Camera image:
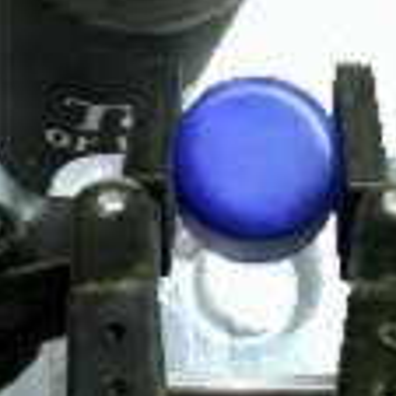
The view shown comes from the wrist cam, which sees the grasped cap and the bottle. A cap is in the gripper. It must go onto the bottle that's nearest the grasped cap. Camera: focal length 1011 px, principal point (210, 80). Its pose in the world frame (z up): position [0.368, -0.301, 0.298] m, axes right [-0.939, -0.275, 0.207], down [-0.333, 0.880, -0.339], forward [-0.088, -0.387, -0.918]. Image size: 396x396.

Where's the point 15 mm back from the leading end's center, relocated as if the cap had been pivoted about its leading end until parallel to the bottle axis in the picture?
(275, 164)
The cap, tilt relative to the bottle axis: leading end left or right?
right
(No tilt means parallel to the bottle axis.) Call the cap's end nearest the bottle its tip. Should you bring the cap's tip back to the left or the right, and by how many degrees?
The left, 14°
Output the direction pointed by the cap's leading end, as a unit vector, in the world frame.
[-0.24, -0.05, -0.97]
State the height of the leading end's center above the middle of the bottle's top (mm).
5.9
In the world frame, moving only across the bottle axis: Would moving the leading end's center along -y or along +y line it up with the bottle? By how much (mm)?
14.1 mm +y
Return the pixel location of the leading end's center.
(254, 184)
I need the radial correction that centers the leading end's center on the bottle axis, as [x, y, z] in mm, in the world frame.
[-6.9, 14.1, 0.0]
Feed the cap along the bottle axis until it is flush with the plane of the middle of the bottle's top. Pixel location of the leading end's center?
(247, 192)
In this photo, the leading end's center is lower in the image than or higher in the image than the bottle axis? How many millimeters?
15.4 mm higher
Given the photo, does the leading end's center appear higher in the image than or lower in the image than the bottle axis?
higher
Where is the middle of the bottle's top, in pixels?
(262, 271)
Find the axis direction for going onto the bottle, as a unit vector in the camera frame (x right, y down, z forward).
[-0.21, 0.34, 0.92]
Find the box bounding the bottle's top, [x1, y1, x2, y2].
[197, 206, 325, 338]
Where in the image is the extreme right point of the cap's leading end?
(336, 183)
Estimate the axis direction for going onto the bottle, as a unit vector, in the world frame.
[0.00, 0.00, -1.00]
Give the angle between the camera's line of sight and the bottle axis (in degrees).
18
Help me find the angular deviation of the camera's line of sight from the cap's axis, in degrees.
15
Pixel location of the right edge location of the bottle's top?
(325, 273)
